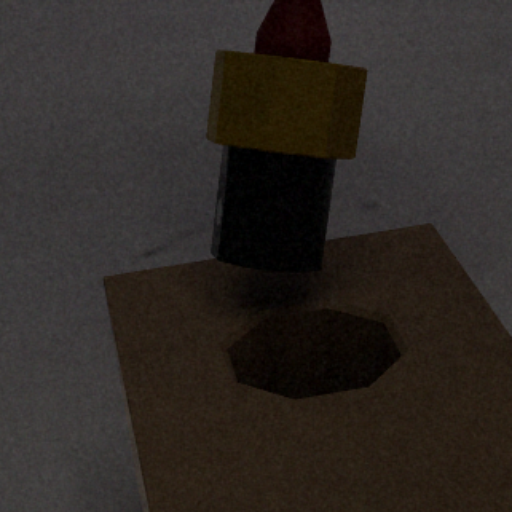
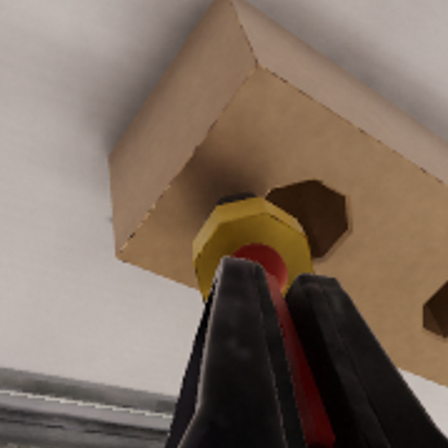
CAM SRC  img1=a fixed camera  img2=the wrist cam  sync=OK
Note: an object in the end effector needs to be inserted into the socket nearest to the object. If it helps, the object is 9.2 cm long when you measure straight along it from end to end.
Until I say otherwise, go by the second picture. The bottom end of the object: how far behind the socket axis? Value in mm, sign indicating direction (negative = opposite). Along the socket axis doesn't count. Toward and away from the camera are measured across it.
-10.2

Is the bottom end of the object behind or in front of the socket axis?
In front

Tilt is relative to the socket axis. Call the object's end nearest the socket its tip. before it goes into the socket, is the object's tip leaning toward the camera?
no
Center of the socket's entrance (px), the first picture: (312, 346)
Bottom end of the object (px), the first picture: (265, 263)
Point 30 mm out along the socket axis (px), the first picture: (299, 152)
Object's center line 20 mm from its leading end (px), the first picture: (282, 129)
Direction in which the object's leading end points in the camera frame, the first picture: [-0.12, 0.95, 0.28]
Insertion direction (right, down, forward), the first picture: [0.09, 0.81, 0.58]
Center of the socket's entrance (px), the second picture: (299, 227)
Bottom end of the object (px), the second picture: (243, 228)
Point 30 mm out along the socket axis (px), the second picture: (333, 313)
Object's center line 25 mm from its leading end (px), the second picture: (253, 263)
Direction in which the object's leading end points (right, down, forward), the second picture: [-0.19, -0.32, 0.93]
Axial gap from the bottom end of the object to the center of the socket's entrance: 6.5 mm
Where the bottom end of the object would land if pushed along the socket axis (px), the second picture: (238, 211)
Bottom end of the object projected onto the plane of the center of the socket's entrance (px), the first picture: (268, 300)

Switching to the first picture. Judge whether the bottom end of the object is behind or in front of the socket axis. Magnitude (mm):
14.9 mm behind

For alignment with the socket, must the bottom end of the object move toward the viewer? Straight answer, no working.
Yes
